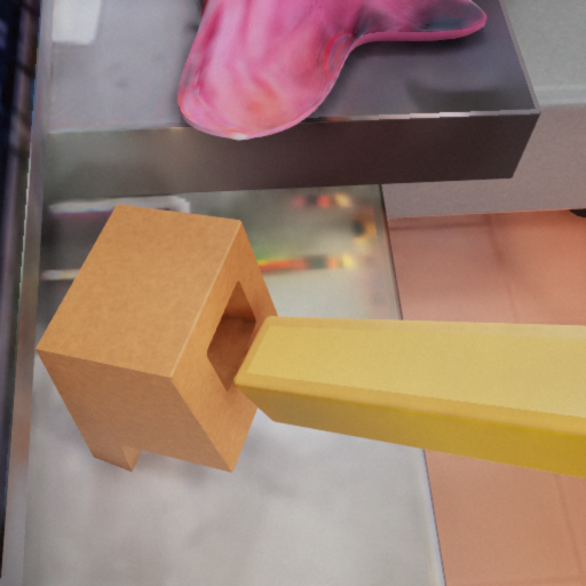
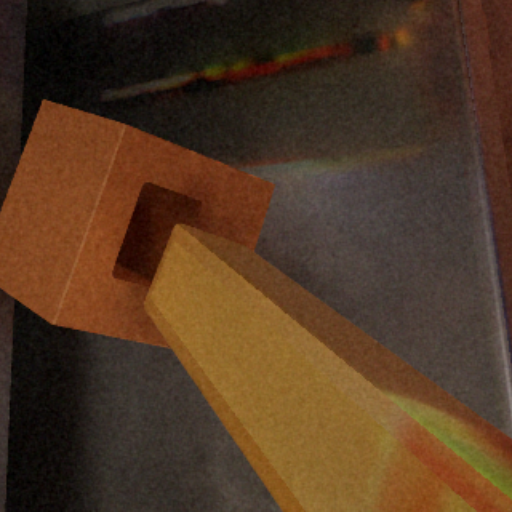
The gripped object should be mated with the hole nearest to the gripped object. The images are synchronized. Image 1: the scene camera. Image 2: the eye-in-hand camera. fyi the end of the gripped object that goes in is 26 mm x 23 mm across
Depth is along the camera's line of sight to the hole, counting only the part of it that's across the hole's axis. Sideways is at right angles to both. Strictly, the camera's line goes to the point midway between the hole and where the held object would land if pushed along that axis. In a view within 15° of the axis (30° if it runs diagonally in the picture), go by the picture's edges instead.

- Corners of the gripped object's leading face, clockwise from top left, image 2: (173, 220), (246, 246), (214, 330), (140, 306)
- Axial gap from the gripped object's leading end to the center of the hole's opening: 12.4 mm

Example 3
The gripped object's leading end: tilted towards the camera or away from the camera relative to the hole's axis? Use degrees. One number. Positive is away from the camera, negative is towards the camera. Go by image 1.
+21.6
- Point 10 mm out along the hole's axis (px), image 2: (181, 248)

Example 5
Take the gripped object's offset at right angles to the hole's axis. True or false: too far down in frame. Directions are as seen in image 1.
True
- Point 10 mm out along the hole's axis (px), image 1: (262, 342)

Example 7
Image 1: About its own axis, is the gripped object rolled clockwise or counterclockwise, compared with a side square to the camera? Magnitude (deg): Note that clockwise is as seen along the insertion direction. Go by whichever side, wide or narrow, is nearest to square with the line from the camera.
Clockwise, 27.9 degrees

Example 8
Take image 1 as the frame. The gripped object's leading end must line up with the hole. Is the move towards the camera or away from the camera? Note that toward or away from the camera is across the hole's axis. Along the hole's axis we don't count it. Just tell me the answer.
Towards
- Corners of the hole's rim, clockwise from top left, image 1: (238, 278), (256, 321), (227, 393), (205, 353)
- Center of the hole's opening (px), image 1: (232, 336)

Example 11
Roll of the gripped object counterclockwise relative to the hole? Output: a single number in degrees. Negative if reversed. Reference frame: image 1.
+1.0

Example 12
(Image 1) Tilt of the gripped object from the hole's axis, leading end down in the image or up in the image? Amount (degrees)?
Down, 4.2 degrees

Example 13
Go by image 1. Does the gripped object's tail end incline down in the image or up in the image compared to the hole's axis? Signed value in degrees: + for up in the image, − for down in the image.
+4.2
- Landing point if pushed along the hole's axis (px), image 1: (231, 361)
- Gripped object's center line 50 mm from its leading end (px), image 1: (407, 383)
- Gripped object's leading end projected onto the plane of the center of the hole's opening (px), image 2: (165, 262)
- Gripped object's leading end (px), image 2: (194, 276)
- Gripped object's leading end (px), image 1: (267, 369)
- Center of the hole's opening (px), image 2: (158, 237)

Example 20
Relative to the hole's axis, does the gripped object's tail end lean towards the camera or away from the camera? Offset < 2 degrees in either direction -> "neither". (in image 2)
Towards
